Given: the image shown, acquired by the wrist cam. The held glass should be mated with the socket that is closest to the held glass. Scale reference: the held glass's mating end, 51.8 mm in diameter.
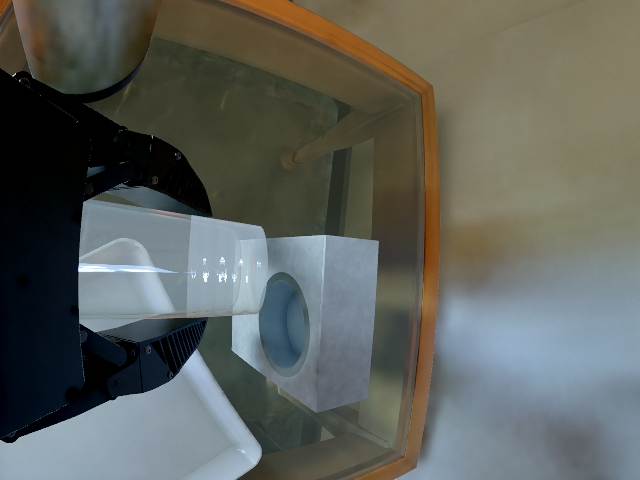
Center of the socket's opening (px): (280, 324)
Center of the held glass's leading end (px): (258, 270)
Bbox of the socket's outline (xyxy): [261, 280, 304, 368]
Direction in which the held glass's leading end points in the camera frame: [0.92, 0.07, 0.39]
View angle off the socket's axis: 62 deg
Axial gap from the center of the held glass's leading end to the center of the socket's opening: 18 mm
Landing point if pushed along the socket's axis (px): (285, 271)
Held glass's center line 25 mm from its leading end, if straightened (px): (215, 268)

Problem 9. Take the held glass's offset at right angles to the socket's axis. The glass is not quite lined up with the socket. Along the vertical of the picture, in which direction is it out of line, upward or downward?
Upward

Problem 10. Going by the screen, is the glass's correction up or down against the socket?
The correction is down on the screen.

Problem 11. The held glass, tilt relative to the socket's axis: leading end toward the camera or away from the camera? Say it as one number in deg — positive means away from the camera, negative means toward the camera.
-12

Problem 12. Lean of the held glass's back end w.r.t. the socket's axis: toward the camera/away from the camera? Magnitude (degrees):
12 deg away

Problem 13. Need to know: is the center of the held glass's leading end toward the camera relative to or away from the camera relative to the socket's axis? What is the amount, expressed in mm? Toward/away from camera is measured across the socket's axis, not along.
8 mm toward

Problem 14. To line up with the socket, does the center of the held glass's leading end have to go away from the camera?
Yes

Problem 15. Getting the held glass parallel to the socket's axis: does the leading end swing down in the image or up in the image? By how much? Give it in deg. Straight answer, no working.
1 deg up

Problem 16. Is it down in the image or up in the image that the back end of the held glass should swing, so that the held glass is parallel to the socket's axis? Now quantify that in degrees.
1 deg down
